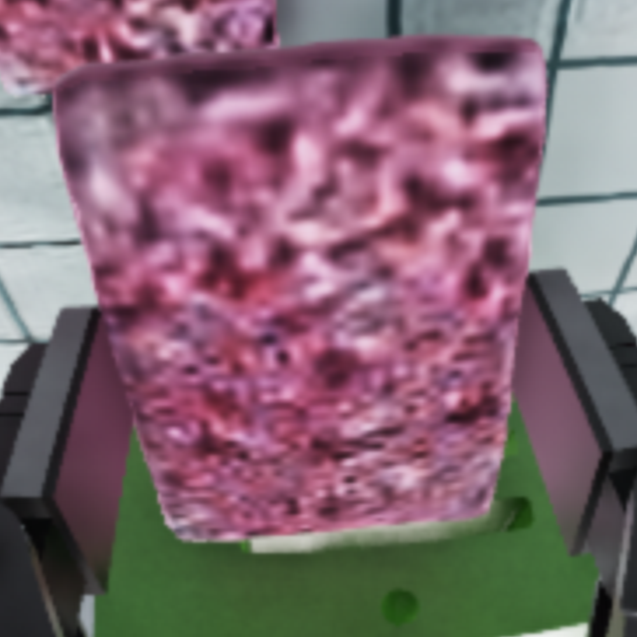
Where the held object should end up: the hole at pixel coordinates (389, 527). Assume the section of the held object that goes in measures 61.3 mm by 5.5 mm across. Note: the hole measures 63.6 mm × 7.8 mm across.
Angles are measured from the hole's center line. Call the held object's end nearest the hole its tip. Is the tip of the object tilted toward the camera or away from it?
toward
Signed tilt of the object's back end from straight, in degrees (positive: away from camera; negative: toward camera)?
+14°
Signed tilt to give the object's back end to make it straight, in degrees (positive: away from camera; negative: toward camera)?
-14°
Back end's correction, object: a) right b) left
a
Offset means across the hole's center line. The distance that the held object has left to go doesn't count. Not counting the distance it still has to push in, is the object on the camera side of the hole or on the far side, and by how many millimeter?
On the camera side, 7.8 mm.
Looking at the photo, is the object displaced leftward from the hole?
Yes
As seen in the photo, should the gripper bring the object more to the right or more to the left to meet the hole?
It should bring it more to the right.
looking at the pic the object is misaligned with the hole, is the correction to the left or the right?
to the right
